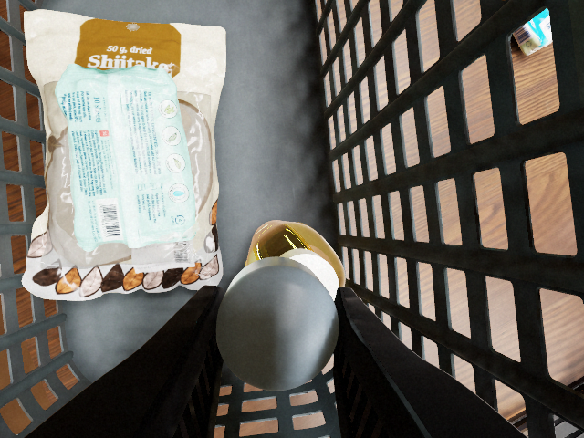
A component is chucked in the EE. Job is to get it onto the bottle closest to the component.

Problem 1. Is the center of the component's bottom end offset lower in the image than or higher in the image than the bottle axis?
lower
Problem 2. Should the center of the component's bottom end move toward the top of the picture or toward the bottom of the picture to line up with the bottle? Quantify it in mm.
up, 1.8 mm
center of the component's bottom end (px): [276, 308]
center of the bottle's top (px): [305, 288]
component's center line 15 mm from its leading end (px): [277, 322]
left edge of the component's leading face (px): [223, 309]
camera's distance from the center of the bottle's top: 13.2 cm
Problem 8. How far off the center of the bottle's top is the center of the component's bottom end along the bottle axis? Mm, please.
Can't tell exactly from nearly end-on: roughly 17 to 31 mm. A look from the side would settle it.
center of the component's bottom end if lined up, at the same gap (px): [313, 302]
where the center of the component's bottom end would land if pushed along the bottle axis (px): [274, 293]
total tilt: 0°
